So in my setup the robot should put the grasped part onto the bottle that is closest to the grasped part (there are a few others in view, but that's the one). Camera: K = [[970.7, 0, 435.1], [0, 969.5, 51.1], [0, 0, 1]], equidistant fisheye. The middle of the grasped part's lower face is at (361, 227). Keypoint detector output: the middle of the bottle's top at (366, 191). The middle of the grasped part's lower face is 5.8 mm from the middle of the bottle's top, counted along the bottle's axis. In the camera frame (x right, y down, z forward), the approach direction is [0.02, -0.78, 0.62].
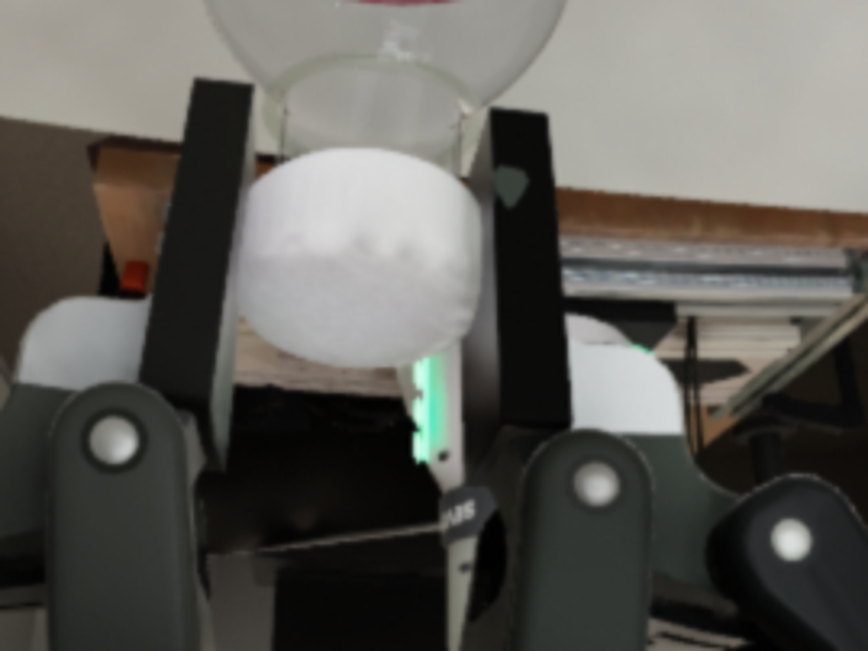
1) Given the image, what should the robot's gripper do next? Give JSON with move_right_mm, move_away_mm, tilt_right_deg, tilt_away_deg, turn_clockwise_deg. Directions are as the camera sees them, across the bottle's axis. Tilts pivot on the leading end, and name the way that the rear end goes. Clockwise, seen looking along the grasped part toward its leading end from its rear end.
{"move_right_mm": 0.3, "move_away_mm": 1.5, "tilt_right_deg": -1, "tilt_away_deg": 10, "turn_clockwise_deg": 0}

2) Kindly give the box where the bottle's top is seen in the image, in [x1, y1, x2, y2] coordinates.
[273, 140, 459, 234]

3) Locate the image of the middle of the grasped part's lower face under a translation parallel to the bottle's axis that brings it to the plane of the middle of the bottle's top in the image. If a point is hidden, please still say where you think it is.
(364, 184)

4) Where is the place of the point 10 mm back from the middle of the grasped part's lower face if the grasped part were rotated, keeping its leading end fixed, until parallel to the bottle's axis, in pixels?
(356, 306)
